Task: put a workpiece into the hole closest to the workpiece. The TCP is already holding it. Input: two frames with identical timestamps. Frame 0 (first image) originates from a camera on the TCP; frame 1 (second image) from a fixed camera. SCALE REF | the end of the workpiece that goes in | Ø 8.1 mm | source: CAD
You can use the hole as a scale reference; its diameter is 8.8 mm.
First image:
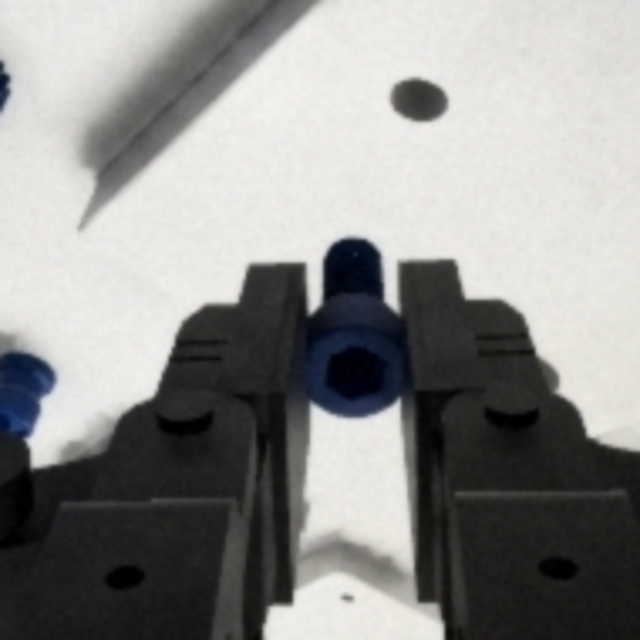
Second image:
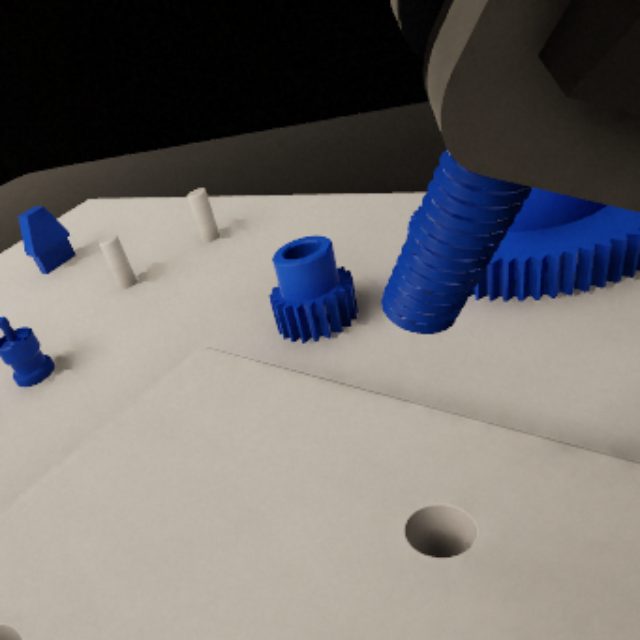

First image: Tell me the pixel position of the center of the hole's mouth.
(418, 100)

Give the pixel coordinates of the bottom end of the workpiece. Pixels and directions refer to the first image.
(352, 262)

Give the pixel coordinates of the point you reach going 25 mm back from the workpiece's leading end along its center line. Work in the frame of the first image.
(354, 359)

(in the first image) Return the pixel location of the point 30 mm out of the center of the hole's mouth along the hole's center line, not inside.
(387, 251)

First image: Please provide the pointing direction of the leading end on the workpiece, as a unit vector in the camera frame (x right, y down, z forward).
[-0.02, -0.32, 0.95]

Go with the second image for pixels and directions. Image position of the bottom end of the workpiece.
(417, 308)

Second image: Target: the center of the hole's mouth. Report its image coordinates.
(439, 529)

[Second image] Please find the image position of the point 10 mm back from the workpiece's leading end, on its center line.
(460, 224)

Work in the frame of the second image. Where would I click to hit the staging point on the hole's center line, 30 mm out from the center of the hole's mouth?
(424, 352)

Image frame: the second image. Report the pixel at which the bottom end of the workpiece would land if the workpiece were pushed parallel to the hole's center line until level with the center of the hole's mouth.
(435, 505)

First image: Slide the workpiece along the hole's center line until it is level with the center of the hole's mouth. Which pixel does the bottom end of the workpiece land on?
(390, 97)

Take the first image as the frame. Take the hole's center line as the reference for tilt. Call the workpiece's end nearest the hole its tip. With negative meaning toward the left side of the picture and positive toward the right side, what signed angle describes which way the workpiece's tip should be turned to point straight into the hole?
+7°

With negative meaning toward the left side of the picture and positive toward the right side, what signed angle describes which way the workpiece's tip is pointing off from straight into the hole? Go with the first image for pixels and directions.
-7°

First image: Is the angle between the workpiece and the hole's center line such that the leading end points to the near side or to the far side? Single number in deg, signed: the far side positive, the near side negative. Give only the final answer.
26

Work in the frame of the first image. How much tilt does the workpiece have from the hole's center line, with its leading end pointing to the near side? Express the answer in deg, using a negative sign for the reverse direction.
-26

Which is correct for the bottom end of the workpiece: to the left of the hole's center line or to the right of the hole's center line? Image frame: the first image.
left
